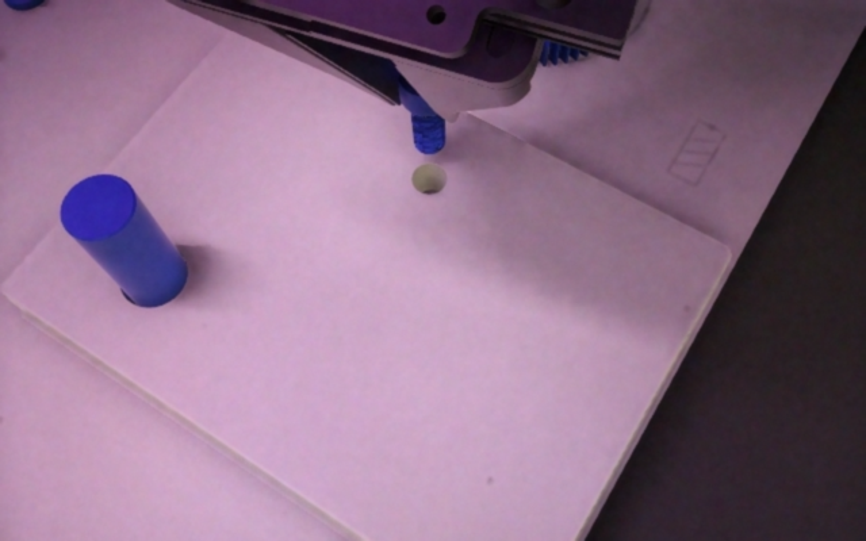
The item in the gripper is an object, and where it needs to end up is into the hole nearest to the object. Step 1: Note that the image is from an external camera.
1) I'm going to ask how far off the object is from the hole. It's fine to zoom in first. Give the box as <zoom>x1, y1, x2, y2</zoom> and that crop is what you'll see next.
<zoom>340, 70, 480, 210</zoom>
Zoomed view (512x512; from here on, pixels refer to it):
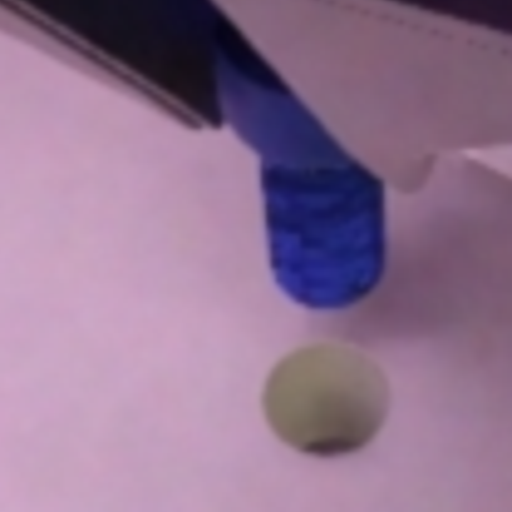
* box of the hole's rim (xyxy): [264, 341, 390, 453]
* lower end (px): (328, 258)

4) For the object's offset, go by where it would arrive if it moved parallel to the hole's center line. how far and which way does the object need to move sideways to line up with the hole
0.7 mm left

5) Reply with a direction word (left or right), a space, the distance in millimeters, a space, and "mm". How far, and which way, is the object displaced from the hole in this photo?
right 0.7 mm
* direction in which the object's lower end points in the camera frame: [0.03, 0.40, 0.91]
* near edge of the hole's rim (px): (331, 453)
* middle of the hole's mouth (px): (327, 397)
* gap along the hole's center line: 3.7 mm

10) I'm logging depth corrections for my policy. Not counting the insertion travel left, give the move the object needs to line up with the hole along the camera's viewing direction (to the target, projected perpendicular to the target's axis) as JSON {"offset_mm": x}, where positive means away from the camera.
{"offset_mm": -9.0}

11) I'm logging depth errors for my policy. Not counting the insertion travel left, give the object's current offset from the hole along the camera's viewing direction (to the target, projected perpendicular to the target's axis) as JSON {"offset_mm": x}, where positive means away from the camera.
{"offset_mm": 9.0}
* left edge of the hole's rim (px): (263, 401)
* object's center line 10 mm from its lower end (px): (322, 178)
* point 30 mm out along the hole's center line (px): (310, 152)
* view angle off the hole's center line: 30.0 degrees
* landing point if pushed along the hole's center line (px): (329, 286)
